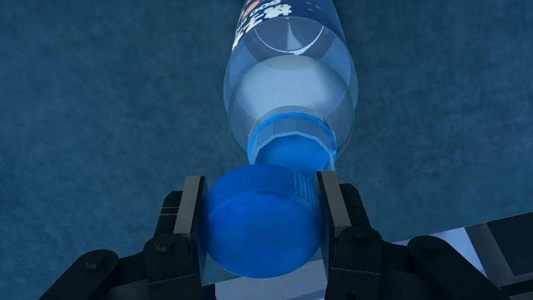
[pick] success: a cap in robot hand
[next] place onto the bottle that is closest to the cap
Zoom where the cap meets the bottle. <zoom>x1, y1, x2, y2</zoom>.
<zoom>100, 0, 380, 280</zoom>
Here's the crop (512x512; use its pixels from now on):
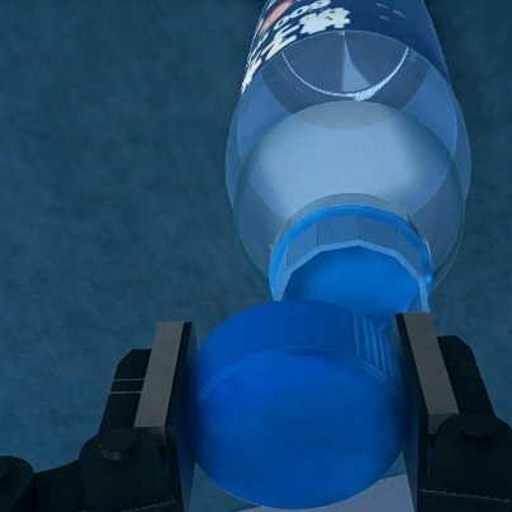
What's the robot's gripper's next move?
Tilt the cap's back end 3° to the left and 5° nearer to the camera, pivoting on its leading end. Move the cap 11.4 mm to the right and 4.1 mm further from the camera. Then guide it straight on.
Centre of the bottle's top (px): (351, 308)
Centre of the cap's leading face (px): (295, 382)
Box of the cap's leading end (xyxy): [190, 297, 400, 457]
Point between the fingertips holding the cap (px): (295, 372)
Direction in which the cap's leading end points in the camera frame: [-0.04, -0.58, 0.81]
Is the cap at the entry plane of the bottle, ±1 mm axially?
No
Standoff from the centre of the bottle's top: 32.5 mm
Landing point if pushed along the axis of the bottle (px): (299, 292)
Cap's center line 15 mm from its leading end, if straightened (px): (293, 433)
